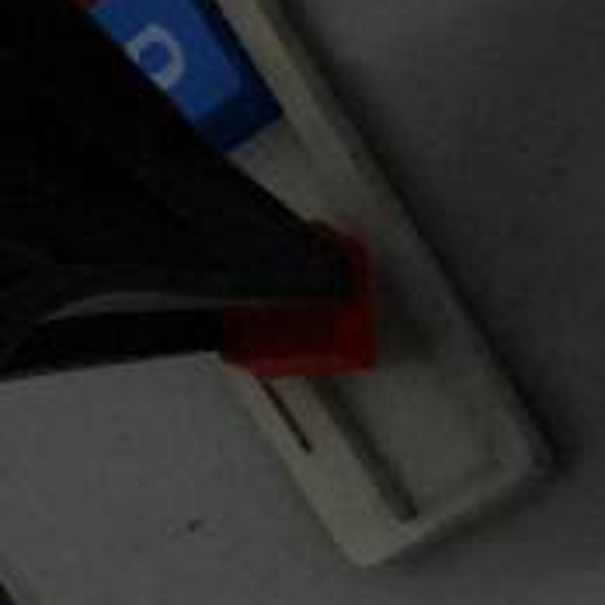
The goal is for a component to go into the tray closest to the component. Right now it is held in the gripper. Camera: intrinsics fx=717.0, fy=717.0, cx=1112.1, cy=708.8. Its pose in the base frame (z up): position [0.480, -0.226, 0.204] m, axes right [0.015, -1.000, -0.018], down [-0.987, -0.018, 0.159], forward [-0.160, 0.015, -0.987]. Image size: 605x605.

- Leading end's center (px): [315, 311]
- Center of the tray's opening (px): [335, 312]
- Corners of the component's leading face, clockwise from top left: [253, 254], [366, 241], [377, 369], [264, 380]
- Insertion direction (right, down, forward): [0.02, -0.16, 0.99]
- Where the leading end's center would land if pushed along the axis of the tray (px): [329, 316]

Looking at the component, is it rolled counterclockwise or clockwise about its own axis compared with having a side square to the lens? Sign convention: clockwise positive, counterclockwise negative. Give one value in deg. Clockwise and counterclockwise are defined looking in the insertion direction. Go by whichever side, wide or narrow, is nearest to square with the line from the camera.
-27.0

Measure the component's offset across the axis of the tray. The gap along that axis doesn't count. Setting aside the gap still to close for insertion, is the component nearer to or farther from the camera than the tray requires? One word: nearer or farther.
farther

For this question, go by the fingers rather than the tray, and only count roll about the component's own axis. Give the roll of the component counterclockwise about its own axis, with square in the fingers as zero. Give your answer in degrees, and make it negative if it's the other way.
-14.8

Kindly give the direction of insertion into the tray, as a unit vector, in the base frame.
[0.00, 0.00, -1.00]

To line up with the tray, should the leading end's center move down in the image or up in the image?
Up

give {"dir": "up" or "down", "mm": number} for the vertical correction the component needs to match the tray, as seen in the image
{"dir": "up", "mm": 1.6}

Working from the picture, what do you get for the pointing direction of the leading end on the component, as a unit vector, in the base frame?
[-0.13, -0.06, -0.99]

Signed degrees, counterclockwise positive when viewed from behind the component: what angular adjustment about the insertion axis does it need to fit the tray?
+23.9

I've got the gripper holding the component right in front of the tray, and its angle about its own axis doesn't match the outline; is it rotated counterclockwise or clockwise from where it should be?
It's rotated 23.9° clockwise from where it should be.

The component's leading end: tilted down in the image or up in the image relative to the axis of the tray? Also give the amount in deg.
5.9° down

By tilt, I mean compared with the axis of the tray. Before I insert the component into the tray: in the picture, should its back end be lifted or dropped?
Dropped
